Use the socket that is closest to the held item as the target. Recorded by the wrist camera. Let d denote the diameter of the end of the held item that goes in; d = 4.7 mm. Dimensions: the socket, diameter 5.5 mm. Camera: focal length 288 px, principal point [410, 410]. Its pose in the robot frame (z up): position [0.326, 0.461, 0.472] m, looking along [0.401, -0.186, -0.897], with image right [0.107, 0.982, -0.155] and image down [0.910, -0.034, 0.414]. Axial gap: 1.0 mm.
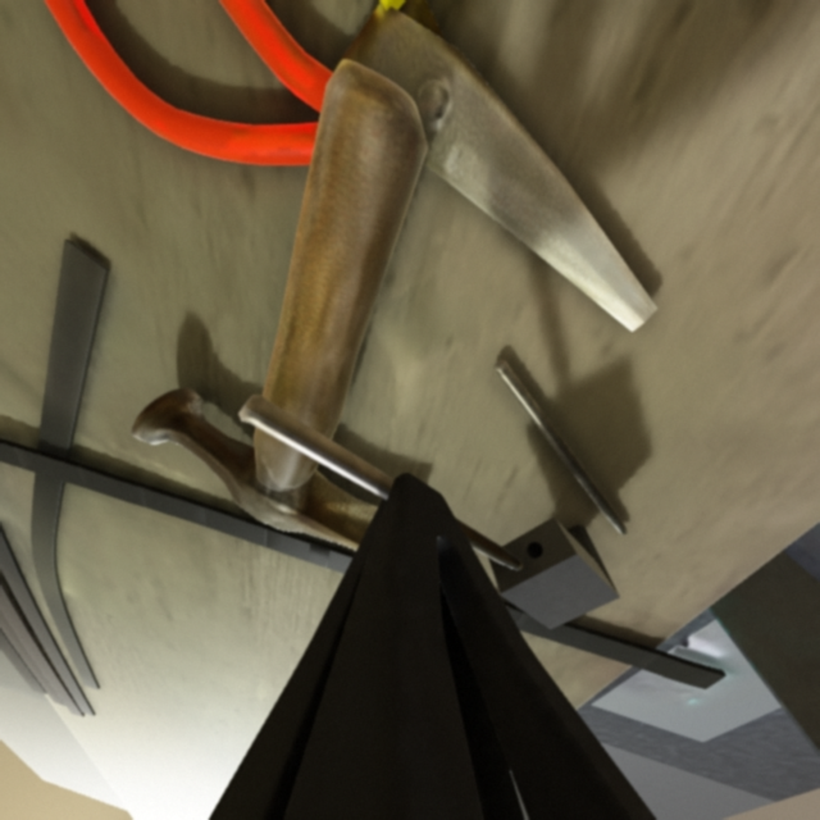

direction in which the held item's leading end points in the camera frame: [0.66, 0.55, 0.50]
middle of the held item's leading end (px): [517, 564]
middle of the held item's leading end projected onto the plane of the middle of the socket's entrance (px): [519, 566]
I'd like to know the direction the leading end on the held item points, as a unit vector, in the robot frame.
[0.78, 0.54, -0.33]
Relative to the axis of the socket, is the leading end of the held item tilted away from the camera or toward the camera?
away
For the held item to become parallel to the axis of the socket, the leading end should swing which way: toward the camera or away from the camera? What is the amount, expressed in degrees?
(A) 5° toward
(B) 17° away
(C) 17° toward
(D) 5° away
A
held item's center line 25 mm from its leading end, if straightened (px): [475, 530]
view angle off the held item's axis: 29°
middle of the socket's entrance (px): [534, 550]
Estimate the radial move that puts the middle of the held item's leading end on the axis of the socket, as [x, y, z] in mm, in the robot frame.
[-4.4, 5.3, -3.0]
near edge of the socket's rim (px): [541, 555]
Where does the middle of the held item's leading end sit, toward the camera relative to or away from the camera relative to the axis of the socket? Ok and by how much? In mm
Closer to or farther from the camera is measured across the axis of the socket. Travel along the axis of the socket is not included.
away, 1.1 mm
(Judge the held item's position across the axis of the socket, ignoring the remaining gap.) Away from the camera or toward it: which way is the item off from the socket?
away
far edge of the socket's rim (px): [528, 545]
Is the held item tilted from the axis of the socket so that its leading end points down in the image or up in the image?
up
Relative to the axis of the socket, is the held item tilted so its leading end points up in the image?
yes
